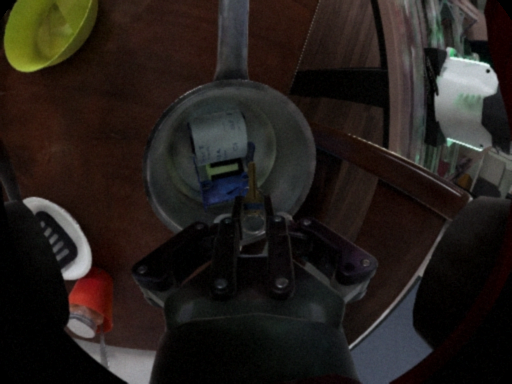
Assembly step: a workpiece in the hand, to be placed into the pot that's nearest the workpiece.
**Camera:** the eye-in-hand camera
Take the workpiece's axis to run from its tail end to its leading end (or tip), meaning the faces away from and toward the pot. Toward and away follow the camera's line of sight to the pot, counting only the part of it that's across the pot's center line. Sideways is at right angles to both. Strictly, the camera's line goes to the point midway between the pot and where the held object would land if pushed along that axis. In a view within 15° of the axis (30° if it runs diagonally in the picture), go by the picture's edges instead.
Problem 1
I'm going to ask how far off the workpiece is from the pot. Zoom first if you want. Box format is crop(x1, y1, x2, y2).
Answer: crop(90, 20, 390, 320)
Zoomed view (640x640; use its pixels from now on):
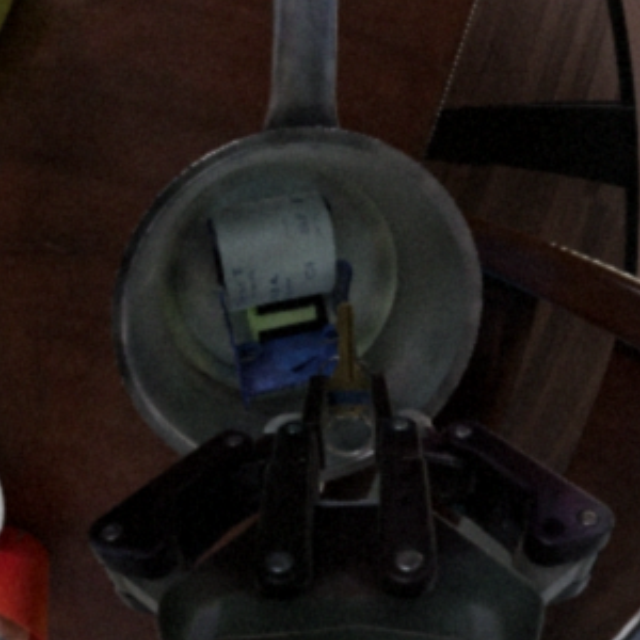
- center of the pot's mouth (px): [311, 331]
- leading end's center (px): [347, 407]
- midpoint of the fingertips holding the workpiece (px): [347, 393]
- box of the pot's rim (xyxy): [120, 136, 475, 479]
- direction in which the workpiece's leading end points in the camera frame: [-0.01, -0.43, 0.90]
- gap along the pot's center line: 0.007 m
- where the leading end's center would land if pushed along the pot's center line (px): [342, 399]
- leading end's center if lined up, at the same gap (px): [315, 337]

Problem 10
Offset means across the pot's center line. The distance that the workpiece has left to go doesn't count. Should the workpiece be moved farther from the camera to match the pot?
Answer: No

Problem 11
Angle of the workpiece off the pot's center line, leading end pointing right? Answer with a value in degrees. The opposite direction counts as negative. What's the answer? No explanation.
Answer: 15

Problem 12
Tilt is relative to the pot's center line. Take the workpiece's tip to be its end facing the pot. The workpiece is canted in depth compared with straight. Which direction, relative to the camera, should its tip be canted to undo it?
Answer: Toward the camera
